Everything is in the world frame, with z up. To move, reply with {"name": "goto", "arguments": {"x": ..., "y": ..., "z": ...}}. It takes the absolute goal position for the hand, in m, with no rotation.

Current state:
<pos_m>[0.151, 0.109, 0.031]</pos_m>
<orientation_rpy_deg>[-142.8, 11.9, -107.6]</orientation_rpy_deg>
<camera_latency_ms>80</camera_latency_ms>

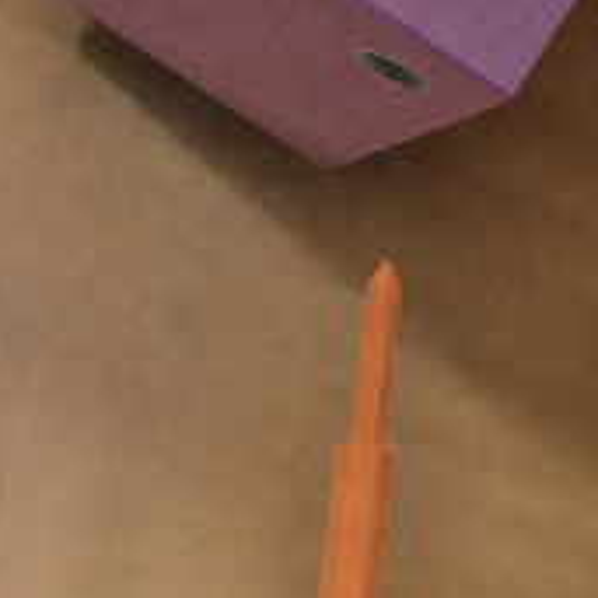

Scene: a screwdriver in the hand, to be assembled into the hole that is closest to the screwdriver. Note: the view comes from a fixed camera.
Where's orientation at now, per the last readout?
[-142.8, 11.9, -107.6]
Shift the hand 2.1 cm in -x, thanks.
{"name": "goto", "arguments": {"x": 0.130, "y": 0.109, "z": 0.031}}
